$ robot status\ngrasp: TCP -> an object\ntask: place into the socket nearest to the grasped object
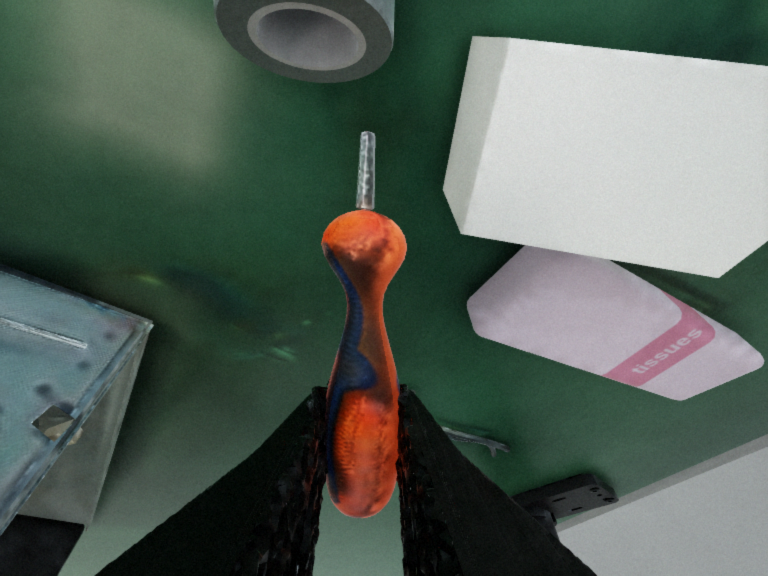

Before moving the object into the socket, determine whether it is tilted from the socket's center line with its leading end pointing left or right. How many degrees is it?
left, 1°
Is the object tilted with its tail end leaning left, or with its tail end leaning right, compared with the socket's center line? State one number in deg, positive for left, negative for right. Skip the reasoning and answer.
-1
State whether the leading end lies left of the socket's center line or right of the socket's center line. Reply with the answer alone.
right
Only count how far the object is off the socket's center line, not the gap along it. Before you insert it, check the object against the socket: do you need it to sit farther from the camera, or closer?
Farther
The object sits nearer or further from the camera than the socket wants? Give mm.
Nearer, 6 mm.
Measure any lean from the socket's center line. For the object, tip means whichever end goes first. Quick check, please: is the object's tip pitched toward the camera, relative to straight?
Yes
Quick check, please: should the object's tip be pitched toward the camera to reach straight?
No
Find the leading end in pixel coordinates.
[368, 132]
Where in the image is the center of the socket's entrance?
[309, 41]
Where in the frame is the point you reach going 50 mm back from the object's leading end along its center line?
[363, 342]
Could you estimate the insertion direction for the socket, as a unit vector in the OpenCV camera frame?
[0.02, -0.99, -0.12]
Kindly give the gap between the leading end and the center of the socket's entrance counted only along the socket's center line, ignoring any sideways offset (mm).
20 mm
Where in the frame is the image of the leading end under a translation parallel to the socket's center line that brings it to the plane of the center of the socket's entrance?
[369, 30]
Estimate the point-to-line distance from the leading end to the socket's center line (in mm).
14 mm
